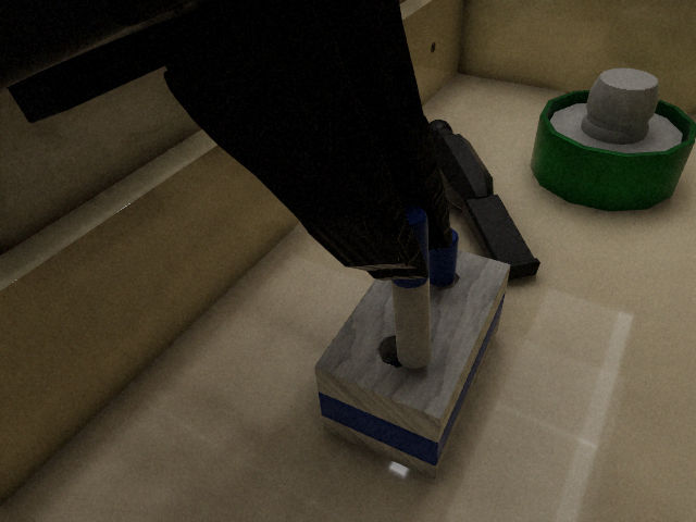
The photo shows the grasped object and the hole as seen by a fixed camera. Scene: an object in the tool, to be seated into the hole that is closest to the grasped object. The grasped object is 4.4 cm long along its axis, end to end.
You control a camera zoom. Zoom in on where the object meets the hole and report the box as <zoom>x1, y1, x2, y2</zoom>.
<zoom>340, 260, 500, 420</zoom>
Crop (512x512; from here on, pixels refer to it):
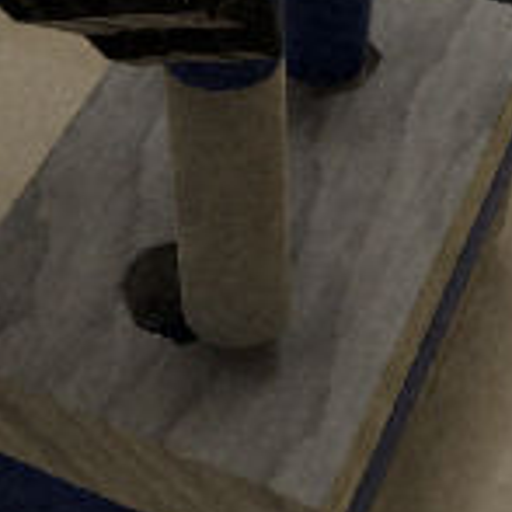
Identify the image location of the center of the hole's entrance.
x=184, y=288
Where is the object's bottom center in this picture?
x=236, y=309
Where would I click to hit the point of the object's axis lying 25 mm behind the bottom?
x=223, y=73
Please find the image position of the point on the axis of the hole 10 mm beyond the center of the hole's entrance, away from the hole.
x=186, y=210
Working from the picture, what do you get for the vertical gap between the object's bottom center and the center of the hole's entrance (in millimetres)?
2.9 mm
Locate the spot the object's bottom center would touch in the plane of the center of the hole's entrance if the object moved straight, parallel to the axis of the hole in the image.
x=235, y=331
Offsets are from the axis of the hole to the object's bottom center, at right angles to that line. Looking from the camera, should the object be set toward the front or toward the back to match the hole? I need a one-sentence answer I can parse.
It should be set toward the back.
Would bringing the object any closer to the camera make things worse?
Yes
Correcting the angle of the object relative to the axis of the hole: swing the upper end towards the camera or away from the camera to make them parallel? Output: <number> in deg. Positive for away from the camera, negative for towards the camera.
-4
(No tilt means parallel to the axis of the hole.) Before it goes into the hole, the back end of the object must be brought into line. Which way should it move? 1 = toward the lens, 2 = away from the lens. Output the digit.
1
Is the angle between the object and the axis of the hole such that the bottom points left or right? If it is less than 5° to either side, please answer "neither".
neither
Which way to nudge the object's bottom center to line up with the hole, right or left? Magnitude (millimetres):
left, 4.3 mm
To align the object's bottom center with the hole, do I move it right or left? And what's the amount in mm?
left, 4.3 mm
